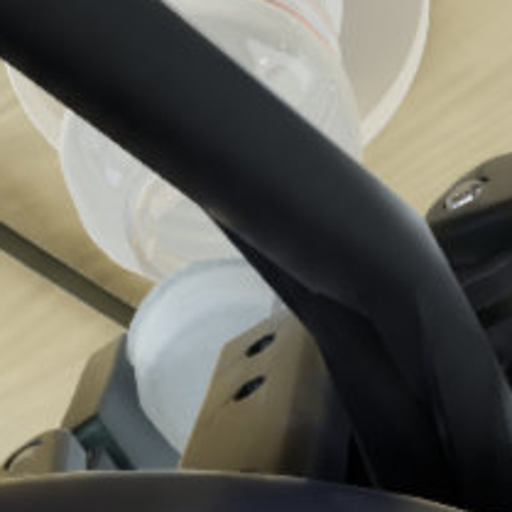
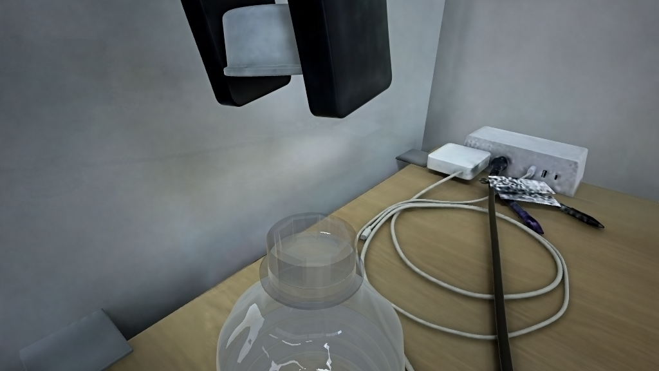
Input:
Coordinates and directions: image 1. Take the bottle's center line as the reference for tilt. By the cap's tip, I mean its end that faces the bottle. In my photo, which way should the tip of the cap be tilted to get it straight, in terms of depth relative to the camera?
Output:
Toward the camera

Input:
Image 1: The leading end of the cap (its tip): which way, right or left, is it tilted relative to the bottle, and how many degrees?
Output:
Left, 7°

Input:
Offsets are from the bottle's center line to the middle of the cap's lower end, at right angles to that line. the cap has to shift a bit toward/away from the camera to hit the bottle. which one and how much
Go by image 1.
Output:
away, 3.9 mm

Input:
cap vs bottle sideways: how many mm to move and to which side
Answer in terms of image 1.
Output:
4.4 mm, left

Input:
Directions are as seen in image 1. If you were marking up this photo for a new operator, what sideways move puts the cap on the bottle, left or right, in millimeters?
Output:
Left, 4.4 mm
